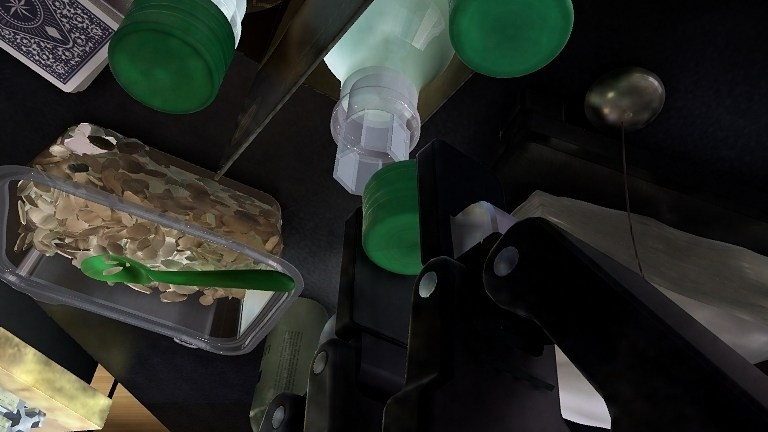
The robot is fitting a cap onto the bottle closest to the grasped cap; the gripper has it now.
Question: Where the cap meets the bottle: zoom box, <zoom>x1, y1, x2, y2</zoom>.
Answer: <zoom>280, 60, 530, 310</zoom>
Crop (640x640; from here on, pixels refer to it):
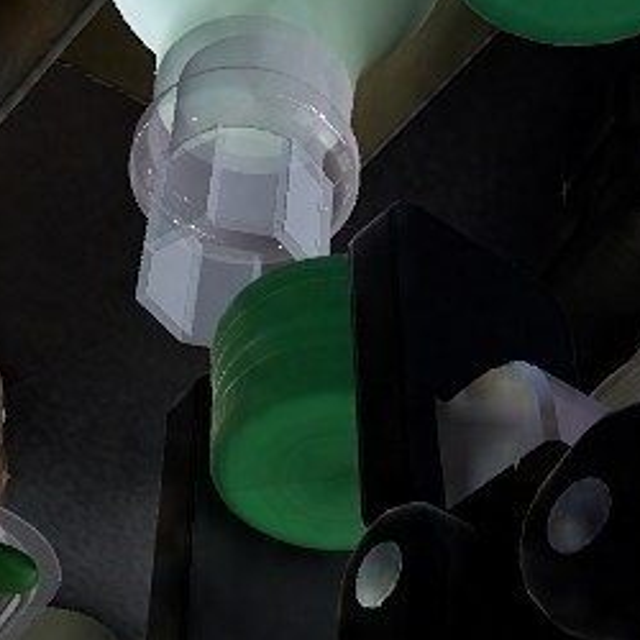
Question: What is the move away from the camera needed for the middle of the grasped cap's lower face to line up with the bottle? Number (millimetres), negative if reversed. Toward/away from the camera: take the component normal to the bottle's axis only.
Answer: 0
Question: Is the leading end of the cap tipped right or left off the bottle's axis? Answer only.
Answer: left
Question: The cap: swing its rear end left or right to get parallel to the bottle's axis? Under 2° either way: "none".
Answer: left
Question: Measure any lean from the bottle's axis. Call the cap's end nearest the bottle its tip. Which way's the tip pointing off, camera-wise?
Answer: Away from the camera.
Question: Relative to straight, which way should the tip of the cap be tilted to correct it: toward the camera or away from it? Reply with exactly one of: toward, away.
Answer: toward
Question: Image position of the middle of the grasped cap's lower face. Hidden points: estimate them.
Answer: [339, 338]
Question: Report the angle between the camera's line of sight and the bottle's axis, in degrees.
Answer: 45.2°
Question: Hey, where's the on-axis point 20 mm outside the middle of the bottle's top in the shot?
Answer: [213, 437]
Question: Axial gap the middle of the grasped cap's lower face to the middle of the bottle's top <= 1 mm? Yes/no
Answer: no
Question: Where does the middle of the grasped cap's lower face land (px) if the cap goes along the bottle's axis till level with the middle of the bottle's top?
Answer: [342, 297]
